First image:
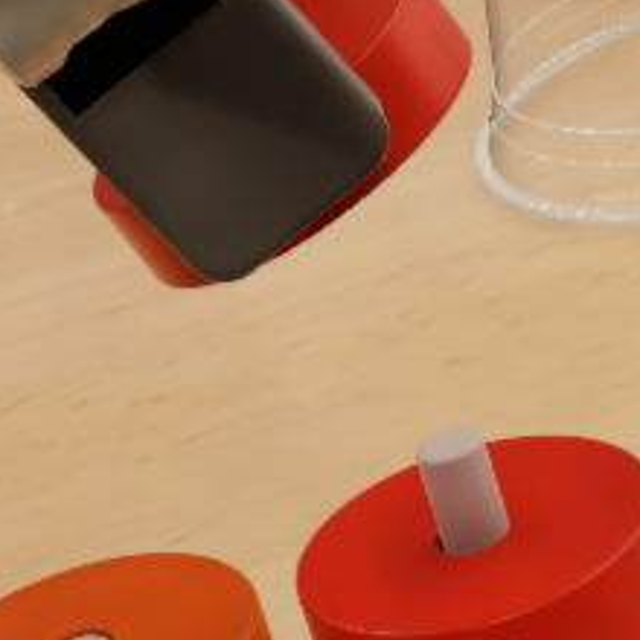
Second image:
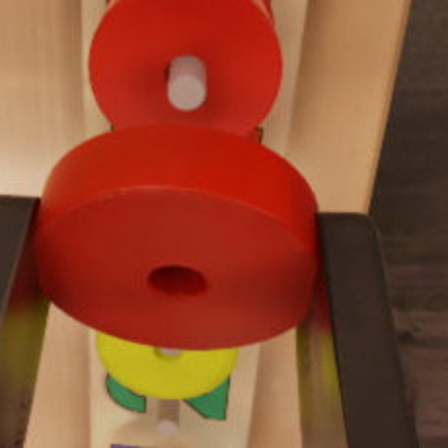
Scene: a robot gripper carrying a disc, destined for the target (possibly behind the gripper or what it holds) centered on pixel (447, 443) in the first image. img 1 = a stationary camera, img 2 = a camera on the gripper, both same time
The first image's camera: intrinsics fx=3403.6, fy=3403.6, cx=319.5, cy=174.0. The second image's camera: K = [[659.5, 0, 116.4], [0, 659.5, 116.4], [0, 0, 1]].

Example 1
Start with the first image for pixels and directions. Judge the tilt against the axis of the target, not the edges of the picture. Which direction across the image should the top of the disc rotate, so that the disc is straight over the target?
Right
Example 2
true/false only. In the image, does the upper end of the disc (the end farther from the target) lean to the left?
true
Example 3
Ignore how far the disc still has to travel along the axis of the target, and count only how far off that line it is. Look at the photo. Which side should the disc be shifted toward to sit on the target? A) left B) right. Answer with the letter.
B
